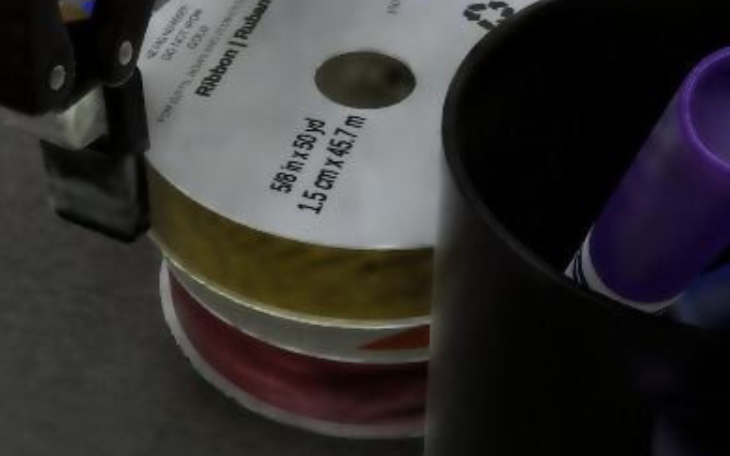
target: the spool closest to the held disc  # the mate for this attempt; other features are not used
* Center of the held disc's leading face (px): (358,160)
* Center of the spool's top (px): (372,192)
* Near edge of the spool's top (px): (369,360)
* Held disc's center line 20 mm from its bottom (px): (363,83)
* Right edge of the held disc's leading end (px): (593,171)
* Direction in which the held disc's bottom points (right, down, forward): [0.00, 0.68, 0.73]
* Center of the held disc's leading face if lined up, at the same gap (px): (374,146)
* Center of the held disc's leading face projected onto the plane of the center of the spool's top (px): (357,206)
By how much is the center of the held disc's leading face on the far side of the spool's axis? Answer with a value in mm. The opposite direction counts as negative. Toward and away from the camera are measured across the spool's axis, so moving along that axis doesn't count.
-4.6
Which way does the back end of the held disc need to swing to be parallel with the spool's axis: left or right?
Left
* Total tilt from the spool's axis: 2°
